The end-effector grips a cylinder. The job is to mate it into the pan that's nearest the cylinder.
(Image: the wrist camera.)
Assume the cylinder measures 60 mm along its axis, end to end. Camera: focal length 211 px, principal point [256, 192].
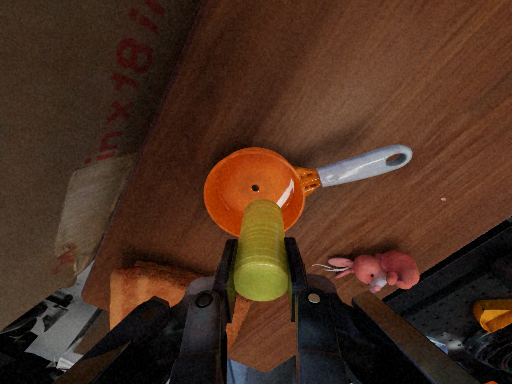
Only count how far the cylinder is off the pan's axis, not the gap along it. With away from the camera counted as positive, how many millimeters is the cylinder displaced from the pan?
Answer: -4 mm
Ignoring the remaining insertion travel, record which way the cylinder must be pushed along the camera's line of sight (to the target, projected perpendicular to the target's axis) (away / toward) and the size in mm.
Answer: Away, 4 mm
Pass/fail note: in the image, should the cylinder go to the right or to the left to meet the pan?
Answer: To the left
